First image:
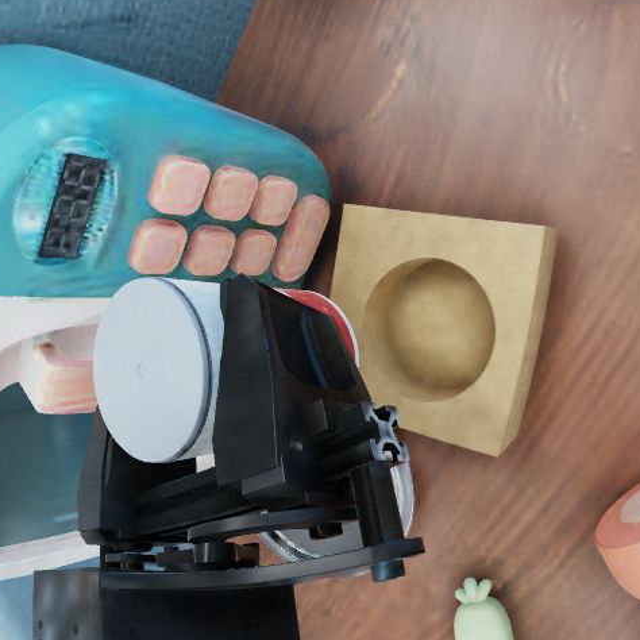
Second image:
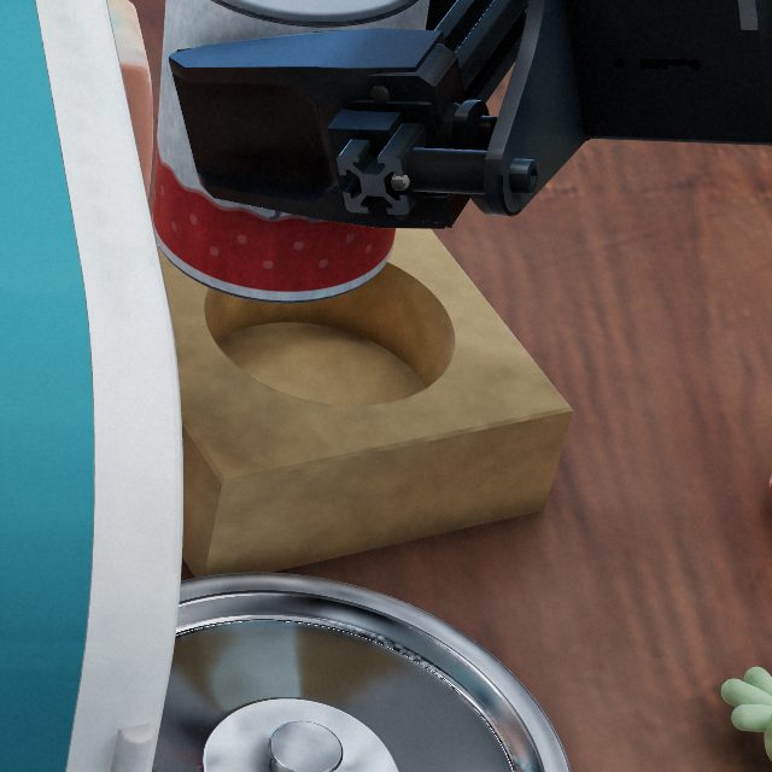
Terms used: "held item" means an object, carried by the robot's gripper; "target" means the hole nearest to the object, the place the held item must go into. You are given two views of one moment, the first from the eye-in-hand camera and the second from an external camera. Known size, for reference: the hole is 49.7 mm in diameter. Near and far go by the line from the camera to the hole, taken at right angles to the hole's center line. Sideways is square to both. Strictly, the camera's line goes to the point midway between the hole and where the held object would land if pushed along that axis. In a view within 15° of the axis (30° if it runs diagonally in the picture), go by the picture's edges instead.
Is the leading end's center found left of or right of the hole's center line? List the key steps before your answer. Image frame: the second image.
Leading end at (272, 233), hole at (330, 322)
Gap along the axis ≈ 35.2 mm
Pushed straight in, it lands at (243, 380)
Its miss has a component of 73.0 px left
Scale that way ≈ 5.21 px/mm
Offset = 73.0 / 5.21 = 14.0 mm
Answer: left
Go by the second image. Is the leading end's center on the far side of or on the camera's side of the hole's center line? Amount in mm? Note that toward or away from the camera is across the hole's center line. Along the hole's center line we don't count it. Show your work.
The second image: leading end at (272, 233), hole at (330, 322)
The first image: leading end at (300, 360), hole at (425, 330)
Let g be the gap along the axis, d the offset away from the second image's camera, and s the offset to the right in the second image
s ≈ -14.0 mm
In the second image it looks 13.5 mm out along the axis: 0.79 g + 0.61 d + 0.01 s = 13.5
In the first image it looks 39.0 mm out along the axis: 0.41 g - 0.8 d - 0.45 s = 39.0
Solving: g = 35.0 mm, d = -22.9 mm
Answer: 22.9 mm to the camera's side
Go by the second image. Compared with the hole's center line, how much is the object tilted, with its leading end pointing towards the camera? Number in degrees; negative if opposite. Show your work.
If it were straight, the object would be seen about 54° from end-on
It's seen about 55° from end-on
Its rear end leans 55 - 54 = 1° away from the camera, so its leading end points towards the camera
Answer: 1
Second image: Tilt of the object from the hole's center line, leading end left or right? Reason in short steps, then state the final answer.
Leading end at (272, 233)
30 mm back along its center line: (287, 94)
If it were straight, that would be at (299, 98)
The difference has a component of 12.6 px left
At about 5.71 px/mm, that's 12.6 / 5.71 = 2.2 mm
Its rear end leans asin(2.2 / 30) = 4° that way, so its leading end points right
Answer: right
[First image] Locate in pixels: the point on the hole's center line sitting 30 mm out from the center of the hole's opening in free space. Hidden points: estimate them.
(384, 342)
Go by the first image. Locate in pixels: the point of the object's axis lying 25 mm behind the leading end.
(244, 365)
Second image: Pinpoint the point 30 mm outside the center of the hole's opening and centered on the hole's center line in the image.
(357, 199)
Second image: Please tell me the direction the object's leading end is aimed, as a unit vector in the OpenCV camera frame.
[-0.11, 0.78, 0.61]
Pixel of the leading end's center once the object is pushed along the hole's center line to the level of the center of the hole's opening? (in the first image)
(358, 346)
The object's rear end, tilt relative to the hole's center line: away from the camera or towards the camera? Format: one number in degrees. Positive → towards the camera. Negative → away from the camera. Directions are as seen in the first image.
-1
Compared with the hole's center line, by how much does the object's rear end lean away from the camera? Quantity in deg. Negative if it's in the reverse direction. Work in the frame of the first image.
1
